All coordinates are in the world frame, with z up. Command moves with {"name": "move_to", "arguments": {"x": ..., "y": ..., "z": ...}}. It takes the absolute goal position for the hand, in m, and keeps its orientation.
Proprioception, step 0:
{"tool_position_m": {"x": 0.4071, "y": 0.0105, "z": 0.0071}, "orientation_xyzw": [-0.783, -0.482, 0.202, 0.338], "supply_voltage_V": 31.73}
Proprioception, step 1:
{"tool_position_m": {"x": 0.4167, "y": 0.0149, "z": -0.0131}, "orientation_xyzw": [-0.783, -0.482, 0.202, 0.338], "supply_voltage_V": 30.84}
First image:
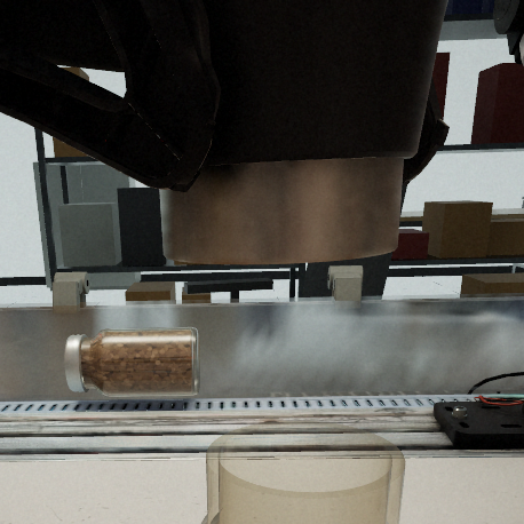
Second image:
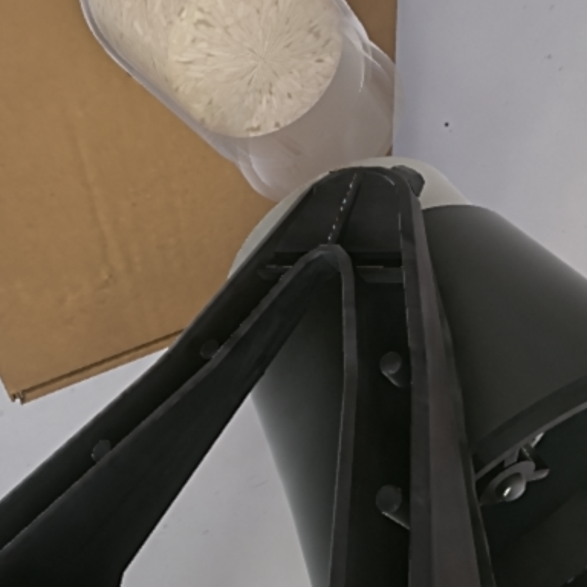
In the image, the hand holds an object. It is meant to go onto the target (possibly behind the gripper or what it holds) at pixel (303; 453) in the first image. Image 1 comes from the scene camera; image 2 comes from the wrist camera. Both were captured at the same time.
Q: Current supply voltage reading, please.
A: 30.84 V

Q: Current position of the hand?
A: {"x": 0.4167, "y": 0.0149, "z": -0.0131}

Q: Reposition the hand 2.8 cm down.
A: {"name": "move_to", "arguments": {"x": 0.4167, "y": 0.0149, "z": -0.0411}}

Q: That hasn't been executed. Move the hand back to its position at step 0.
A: {"name": "move_to", "arguments": {"x": 0.4071, "y": 0.0105, "z": 0.0071}}

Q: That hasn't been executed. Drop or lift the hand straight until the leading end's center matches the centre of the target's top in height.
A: {"name": "move_to", "arguments": {"x": 0.4167, "y": 0.0149, "z": -0.0520}}
